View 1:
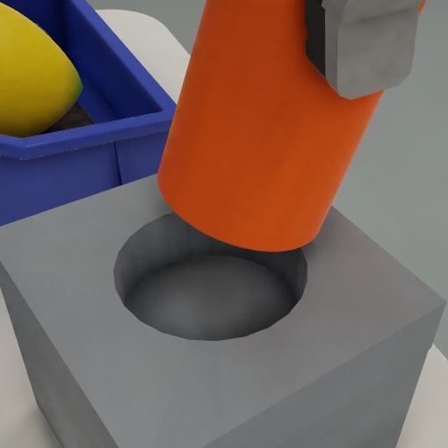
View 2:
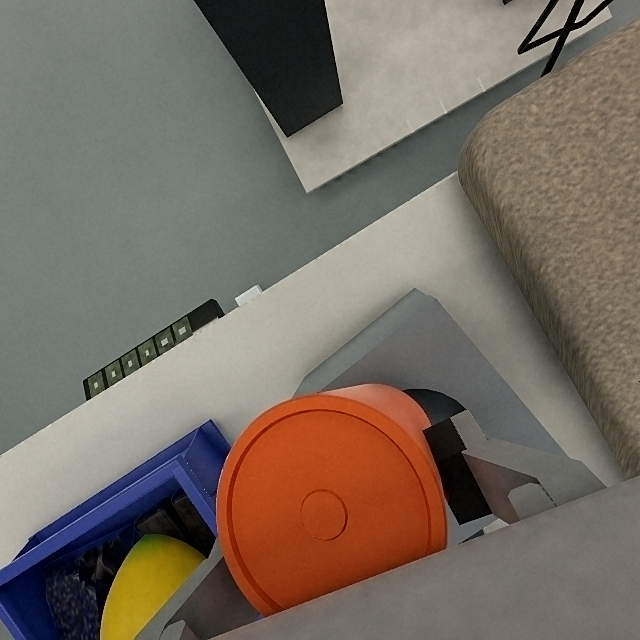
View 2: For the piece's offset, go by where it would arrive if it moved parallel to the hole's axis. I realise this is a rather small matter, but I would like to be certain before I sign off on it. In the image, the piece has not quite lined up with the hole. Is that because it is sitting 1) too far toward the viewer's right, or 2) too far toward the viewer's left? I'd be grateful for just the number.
2
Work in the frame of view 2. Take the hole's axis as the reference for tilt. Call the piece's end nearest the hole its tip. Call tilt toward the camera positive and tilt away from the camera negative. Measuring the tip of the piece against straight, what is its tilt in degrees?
-16°
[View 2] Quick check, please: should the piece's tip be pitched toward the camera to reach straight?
Yes
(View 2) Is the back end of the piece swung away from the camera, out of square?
No
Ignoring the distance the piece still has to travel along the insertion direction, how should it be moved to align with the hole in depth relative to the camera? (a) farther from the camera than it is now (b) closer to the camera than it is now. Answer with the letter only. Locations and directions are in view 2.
a
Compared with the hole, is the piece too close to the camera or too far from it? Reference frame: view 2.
Too close
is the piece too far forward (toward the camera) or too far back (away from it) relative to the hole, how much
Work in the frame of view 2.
too far forward, 8.1 mm
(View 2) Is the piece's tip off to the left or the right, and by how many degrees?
The right, 5°
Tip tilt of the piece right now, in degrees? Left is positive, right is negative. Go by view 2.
-5°
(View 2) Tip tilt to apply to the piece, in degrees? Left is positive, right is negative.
+5°
